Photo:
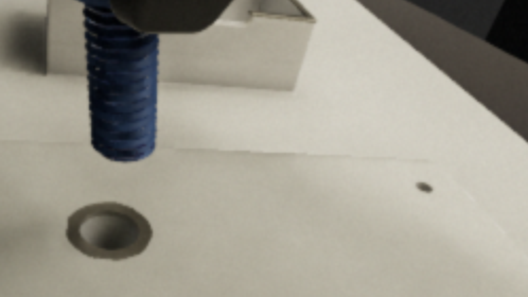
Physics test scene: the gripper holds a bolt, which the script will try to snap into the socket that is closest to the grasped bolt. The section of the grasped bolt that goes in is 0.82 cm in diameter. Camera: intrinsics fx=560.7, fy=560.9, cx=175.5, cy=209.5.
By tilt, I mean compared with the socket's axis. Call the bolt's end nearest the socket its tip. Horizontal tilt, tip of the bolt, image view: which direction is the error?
Right

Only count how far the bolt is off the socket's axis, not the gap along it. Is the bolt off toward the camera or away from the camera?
toward the camera

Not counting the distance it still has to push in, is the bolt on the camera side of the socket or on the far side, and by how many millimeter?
On the camera side, 1.6 mm.

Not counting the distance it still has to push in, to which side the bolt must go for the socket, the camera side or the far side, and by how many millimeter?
To the far side, 1.6 mm.

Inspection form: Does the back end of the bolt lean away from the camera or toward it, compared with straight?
The back end leans 5° toward the camera.

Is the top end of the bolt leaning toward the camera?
Yes
